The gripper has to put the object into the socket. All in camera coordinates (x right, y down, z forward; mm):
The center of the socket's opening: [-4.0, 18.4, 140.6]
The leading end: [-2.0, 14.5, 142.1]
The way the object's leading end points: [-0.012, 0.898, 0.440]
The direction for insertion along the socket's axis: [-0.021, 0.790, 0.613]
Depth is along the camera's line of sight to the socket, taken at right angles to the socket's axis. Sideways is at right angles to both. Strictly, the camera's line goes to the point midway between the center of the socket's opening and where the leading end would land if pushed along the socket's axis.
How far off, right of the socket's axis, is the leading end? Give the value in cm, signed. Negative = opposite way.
0.19
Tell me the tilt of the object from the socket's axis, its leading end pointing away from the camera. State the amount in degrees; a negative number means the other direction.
-12
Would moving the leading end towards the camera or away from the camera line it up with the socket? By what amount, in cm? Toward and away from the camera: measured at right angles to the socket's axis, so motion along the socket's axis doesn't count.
towards, 0.36 cm
